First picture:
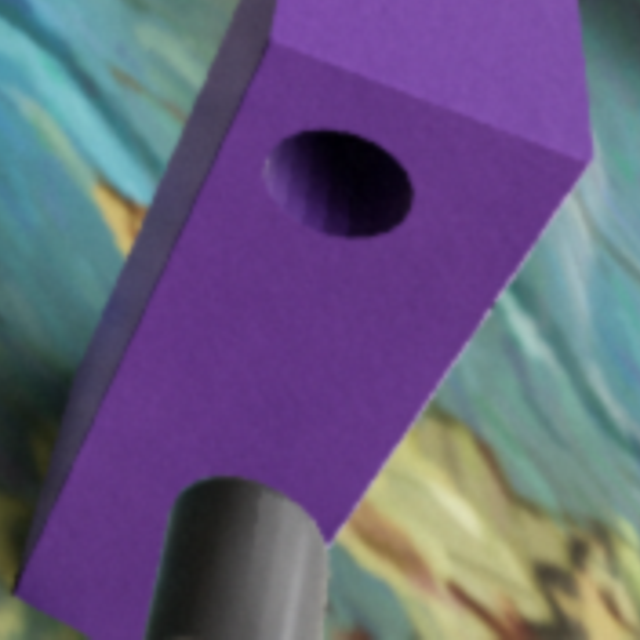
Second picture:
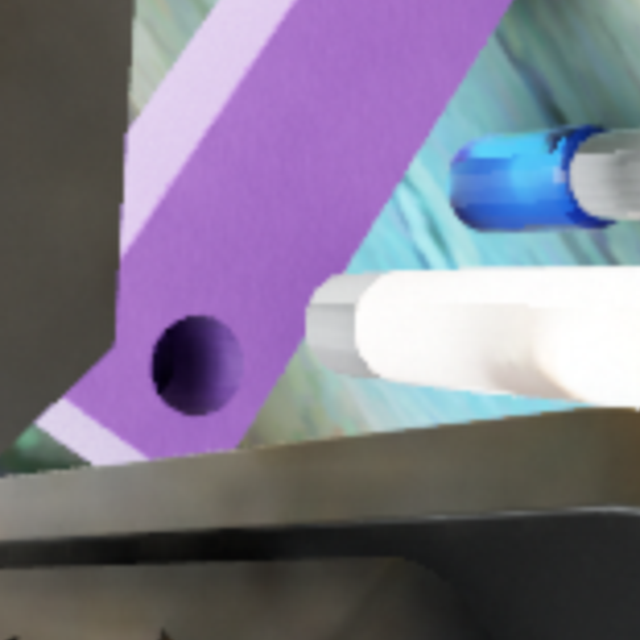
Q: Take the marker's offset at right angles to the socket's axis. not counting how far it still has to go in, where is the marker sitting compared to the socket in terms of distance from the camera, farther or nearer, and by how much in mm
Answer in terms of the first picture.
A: farther, 7.2 mm

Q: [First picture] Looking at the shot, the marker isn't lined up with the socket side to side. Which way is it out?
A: Left

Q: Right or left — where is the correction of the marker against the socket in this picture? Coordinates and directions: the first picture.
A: Right

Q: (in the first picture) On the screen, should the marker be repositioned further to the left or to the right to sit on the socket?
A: It should be repositioned further to the right.
